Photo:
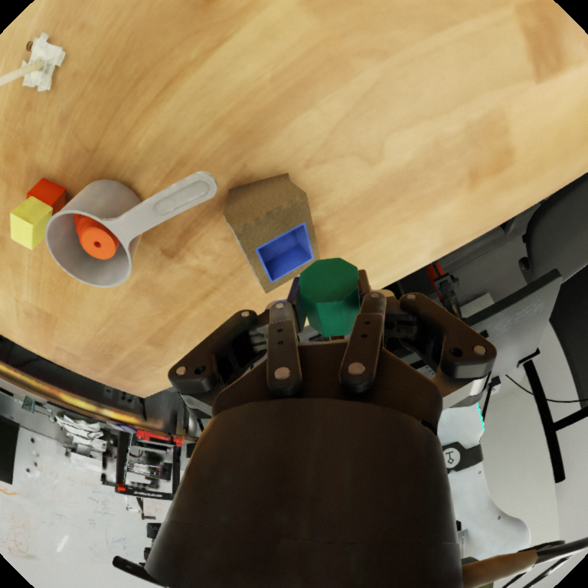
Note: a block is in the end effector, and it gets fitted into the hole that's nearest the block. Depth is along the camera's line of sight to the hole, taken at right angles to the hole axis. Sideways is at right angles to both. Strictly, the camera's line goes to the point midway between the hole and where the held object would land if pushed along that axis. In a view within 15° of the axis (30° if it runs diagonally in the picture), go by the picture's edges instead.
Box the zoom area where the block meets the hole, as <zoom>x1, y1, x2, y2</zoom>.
<zoom>210, 200, 400, 390</zoom>
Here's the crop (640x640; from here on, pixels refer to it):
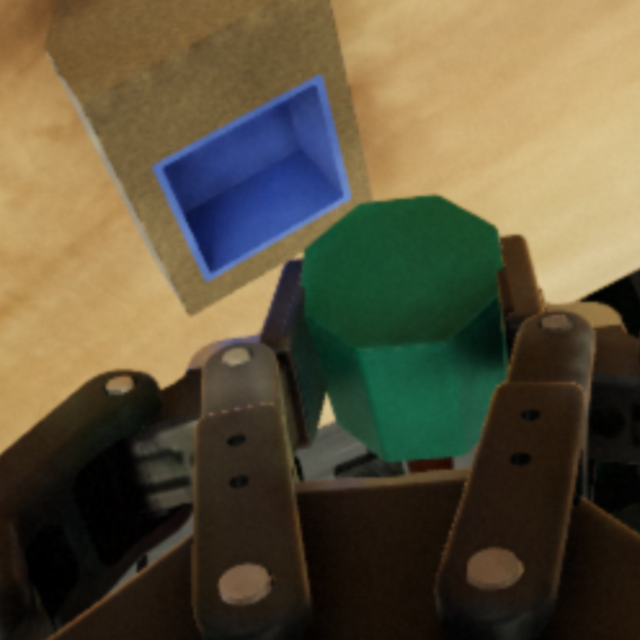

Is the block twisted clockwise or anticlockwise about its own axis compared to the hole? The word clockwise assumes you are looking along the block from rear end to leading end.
Clockwise

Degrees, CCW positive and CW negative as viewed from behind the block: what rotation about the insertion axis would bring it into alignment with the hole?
3°

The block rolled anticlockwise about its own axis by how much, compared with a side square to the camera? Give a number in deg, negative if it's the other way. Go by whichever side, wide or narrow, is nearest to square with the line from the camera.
-27

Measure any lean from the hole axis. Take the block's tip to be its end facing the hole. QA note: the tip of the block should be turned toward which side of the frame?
Right
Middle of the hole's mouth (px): (260, 183)
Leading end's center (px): (348, 287)
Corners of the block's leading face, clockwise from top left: (296, 251), (364, 197), (391, 317), (333, 368)
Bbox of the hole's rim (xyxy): [162, 83, 344, 274]
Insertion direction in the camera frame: [-0.48, -0.66, 0.58]
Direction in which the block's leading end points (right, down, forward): [-0.64, -0.47, 0.61]
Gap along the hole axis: 37.8 mm
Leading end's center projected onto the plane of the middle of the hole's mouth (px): (264, 184)
